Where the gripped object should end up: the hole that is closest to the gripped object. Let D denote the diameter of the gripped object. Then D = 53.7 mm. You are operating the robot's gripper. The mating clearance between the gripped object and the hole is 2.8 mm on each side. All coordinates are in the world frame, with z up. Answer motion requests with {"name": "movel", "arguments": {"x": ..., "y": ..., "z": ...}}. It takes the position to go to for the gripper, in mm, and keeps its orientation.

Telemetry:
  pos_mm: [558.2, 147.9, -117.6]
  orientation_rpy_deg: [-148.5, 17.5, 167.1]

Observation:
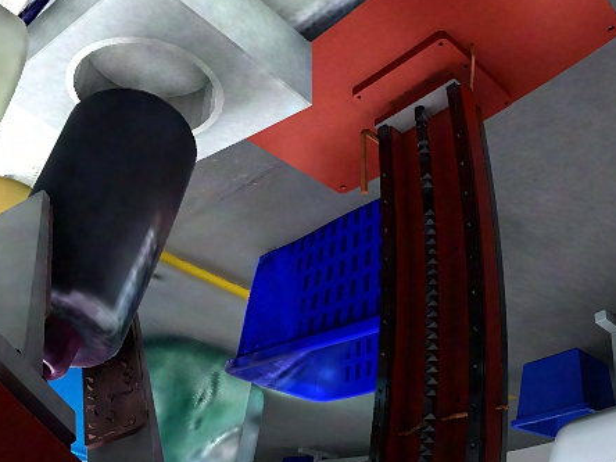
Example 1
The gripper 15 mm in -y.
{"name": "movel", "arguments": {"x": 558.2, "y": 132.9, "z": -117.6}}
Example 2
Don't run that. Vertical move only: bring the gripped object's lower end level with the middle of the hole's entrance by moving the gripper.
{"name": "movel", "arguments": {"x": 558.2, "y": 147.9, "z": -135.9}}
